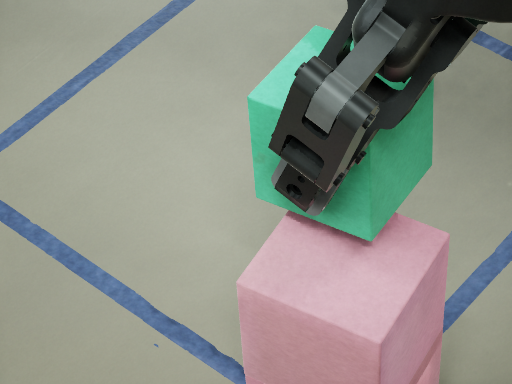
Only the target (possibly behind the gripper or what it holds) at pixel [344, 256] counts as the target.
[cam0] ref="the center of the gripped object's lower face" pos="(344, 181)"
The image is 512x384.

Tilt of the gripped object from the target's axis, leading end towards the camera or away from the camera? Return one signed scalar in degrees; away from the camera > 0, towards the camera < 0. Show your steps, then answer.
If it were straight, the gripped object would be seen about 42° from end-on
It's seen about 47° from end-on
Its tail end leans 47 - 42 = 5° away from the camera, so its leading end points towards the camera
Answer: -5

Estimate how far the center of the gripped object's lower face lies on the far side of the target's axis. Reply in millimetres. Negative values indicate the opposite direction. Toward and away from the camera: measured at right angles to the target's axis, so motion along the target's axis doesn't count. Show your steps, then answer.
Leading end at (344, 181), target at (344, 256)
Gap along the axis ≈ 5.4 mm
Pushed straight on, it lands at (344, 191)
Its miss has a component of 65.8 px away from the camera
Scale that way ≈ 2.03 px/mm
Offset = 65.8 / 2.03 = 32.4 mm
Answer: +32.4

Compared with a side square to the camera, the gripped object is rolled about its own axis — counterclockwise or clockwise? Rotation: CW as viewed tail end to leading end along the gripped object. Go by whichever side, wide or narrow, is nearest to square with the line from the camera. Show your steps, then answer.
Across its leading end, its midline runs from (288, 160) to (403, 203)
Square to the camera, that would run from (278, 183) to (411, 179)
So it's rolled about 31° clockwise
Answer: Clockwise

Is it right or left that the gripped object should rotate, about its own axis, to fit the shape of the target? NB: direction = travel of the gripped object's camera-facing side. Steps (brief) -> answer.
Across its leading end, its midline runs from (288, 160) to (403, 203)
Matched to the target, that would run from (286, 162) to (404, 201)
So it's rolled about 2° left
Answer: Right

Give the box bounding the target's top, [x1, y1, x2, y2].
[234, 177, 451, 344]

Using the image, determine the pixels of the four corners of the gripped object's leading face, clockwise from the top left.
(319, 124), (433, 165), (371, 243), (254, 198)

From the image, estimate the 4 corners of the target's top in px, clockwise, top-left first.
(310, 177), (451, 232), (381, 344), (234, 281)

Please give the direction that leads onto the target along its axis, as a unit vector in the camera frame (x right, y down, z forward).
[0.04, 0.67, 0.74]

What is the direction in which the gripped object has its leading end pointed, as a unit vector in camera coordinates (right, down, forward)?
[0.06, 0.73, 0.68]

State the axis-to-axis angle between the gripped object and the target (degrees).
5
